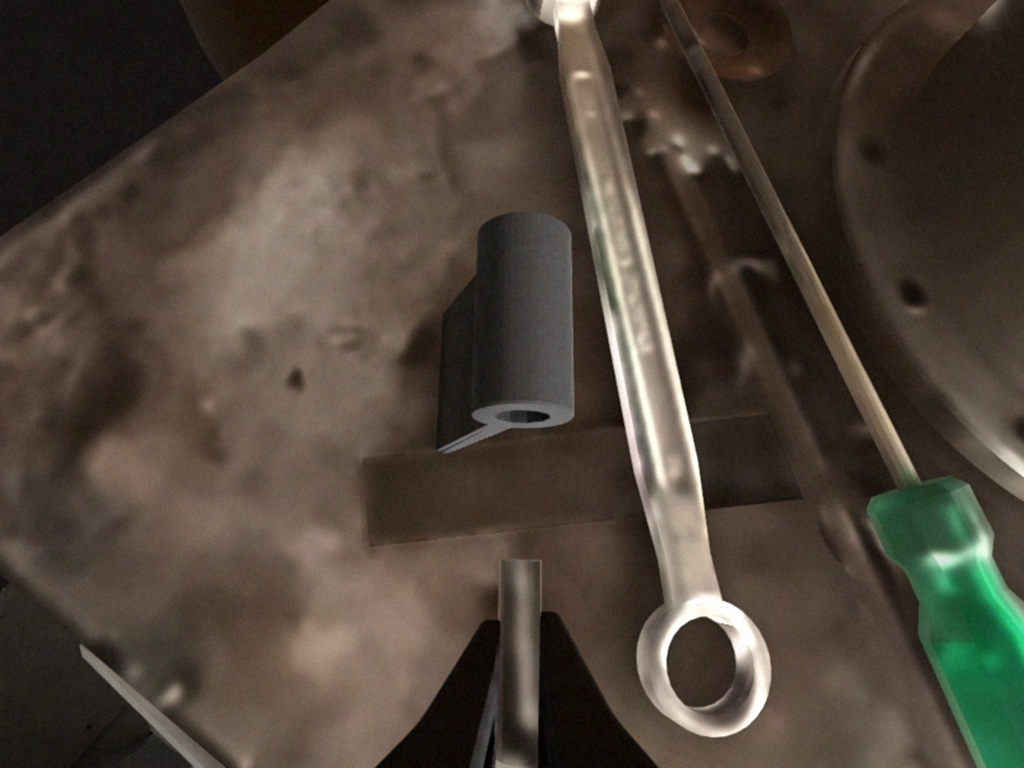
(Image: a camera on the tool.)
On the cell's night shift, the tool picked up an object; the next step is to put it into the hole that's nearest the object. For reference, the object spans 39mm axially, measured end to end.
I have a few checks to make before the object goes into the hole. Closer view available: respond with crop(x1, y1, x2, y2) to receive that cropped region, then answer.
crop(320, 298, 790, 768)
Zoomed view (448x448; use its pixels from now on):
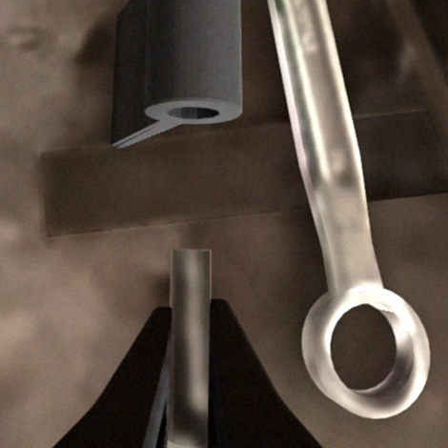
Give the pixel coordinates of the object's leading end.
[190, 249]
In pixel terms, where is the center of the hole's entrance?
[193, 113]
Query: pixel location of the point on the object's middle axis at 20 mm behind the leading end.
[190, 360]
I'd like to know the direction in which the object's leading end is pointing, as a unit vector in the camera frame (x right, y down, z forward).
[0.01, -0.96, 0.26]
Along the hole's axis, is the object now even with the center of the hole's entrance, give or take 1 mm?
no
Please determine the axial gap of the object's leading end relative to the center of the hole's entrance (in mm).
28.0 mm
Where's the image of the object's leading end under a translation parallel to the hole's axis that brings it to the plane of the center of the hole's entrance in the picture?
[192, 111]
